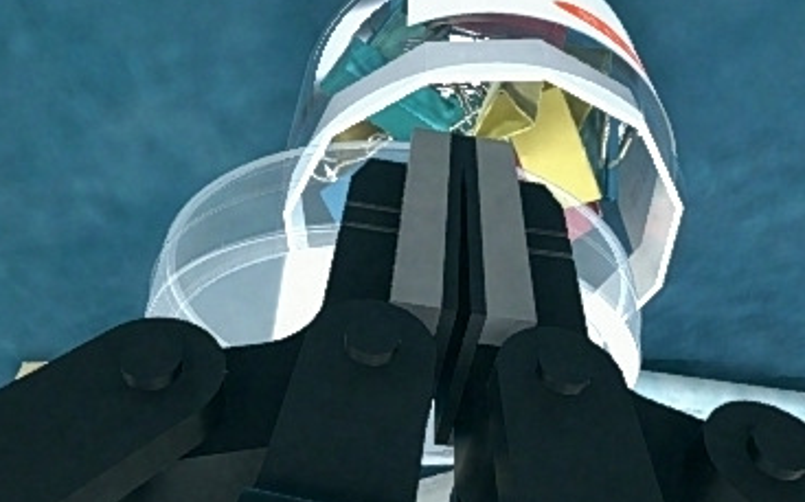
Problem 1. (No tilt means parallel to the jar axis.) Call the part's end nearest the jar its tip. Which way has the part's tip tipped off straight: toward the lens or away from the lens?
Toward the lens, by 14°.
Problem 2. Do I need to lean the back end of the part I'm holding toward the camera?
Yes.
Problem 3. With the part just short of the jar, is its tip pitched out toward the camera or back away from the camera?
Out toward the camera
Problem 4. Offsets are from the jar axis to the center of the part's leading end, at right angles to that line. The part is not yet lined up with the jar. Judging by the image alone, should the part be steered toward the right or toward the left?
Toward the right
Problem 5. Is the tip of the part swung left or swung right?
It's swung right.
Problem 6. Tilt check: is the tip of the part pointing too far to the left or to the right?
right
